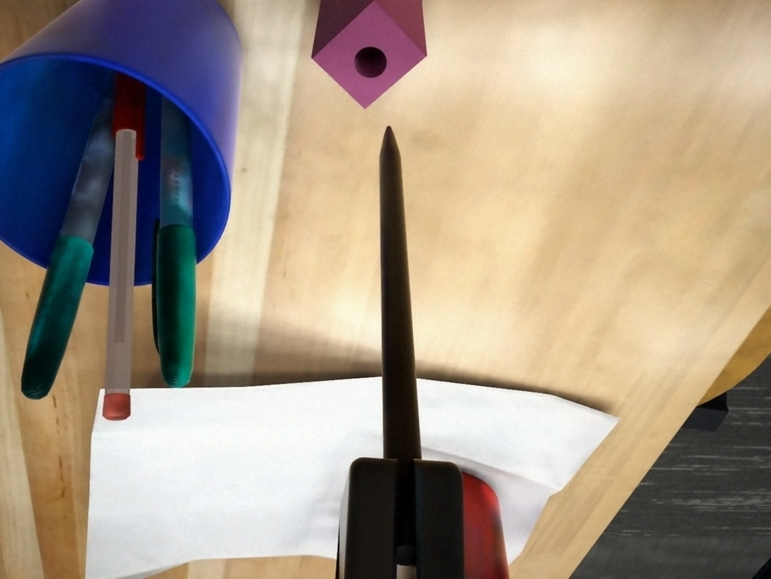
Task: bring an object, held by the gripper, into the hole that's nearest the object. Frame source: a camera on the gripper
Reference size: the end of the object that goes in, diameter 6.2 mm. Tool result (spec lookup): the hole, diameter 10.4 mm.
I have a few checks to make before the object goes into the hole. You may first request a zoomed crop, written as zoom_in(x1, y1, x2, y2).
zoom_in(280, 0, 480, 200)
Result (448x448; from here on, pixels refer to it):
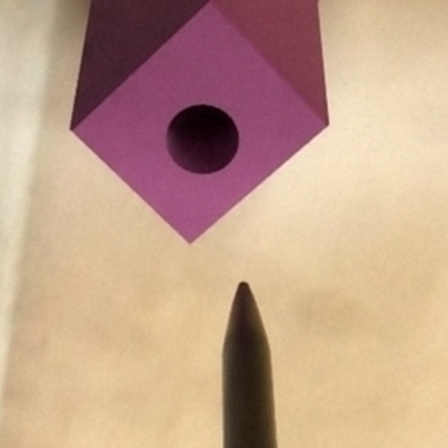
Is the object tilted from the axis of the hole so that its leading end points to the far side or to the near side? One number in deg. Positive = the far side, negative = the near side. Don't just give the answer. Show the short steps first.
Leading end at [243, 287]
30 mm back along its center line: [247, 385]
If it were straight, that would be at [244, 411]
The difference has a component of 24.3 px to the near side
At about 7.05 px/mm, that's 24.3 / 7.05 = 3.4 mm
Its back end leans asin(3.4 / 30) = 7° that way, so its leading end points to the far side
Answer: 7
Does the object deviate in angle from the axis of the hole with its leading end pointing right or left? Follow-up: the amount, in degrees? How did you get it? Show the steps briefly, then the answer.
Leading end at [243, 287]
30 mm back along its center line: [247, 385]
If it were straight, that would be at [244, 411]
The difference has a component of 2.8 px right
At about 8.31 px/mm, that's 2.8 / 8.31 = 0.3 mm
Its back end leans asin(0.3 / 30) = 1° that way, so its leading end points left
Answer: Left, 1 degree
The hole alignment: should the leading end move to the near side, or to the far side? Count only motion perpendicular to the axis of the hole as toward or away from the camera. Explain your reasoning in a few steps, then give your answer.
Leading end at [243, 287], hole at [202, 139]
Gap along the axis ≈ 25.5 mm
Pushed straight in, it lands at [242, 199]
Its miss has a component of 58.7 px to the far side
Scale that way ≈ 6.52 px/mm
Offset = 58.7 / 6.52 = 9.0 mm
Answer: Near side
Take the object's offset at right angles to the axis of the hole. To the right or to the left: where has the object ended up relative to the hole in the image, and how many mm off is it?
To the right, 5.9 mm
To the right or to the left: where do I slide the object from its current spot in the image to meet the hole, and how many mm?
To the left, 5.9 mm
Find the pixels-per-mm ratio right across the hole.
7.1
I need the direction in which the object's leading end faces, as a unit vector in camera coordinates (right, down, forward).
[-0.01, -0.57, 0.82]
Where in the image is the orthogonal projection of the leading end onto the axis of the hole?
[199, 224]
